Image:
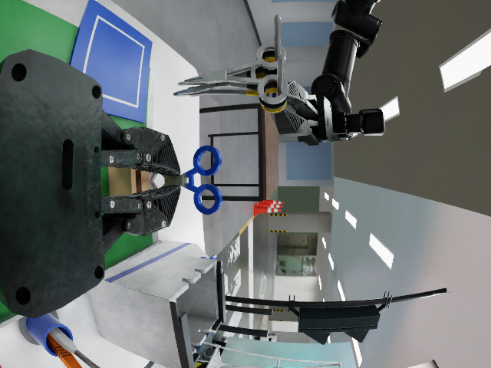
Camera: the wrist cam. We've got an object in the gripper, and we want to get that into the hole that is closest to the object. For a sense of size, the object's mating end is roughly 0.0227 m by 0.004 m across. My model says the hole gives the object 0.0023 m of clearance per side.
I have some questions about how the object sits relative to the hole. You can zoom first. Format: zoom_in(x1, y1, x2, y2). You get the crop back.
zoom_in(100, 140, 220, 260)
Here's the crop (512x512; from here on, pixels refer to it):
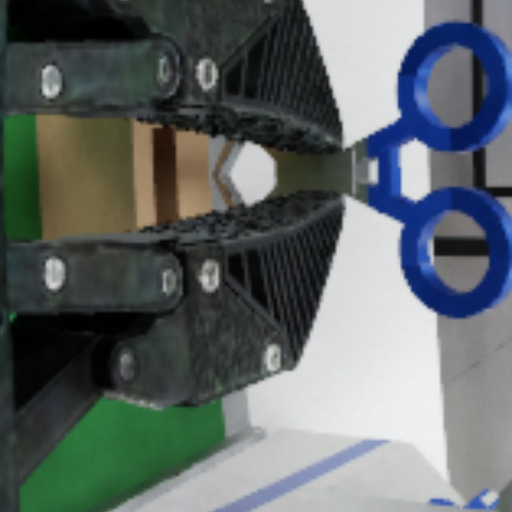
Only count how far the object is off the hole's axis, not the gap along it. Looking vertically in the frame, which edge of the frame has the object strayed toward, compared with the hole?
The top edge
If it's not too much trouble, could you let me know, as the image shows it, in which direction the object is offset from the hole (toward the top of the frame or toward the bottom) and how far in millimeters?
Toward the top of the frame, 2.5 mm
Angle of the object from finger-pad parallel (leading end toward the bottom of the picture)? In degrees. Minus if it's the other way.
1
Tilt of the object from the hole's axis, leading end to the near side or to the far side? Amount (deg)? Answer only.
6 deg to the far side
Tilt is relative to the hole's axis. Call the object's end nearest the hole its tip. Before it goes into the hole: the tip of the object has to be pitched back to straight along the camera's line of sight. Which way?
Toward the lens
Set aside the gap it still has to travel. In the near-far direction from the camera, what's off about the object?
It's too far from the camera.
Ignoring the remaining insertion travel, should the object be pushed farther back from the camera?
No.
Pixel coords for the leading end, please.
(217, 174)
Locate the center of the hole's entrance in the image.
(165, 186)
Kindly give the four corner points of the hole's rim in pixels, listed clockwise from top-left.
(151, 126), (175, 126), (180, 243), (157, 247)
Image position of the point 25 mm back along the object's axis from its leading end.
(293, 173)
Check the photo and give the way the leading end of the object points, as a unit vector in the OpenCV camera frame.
[-0.94, 0.01, 0.33]
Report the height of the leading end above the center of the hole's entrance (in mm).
2.7
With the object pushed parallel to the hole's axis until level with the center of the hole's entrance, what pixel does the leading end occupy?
(208, 174)
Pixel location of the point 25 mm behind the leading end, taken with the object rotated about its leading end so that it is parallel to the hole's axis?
(300, 173)
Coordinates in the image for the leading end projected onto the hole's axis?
(174, 186)
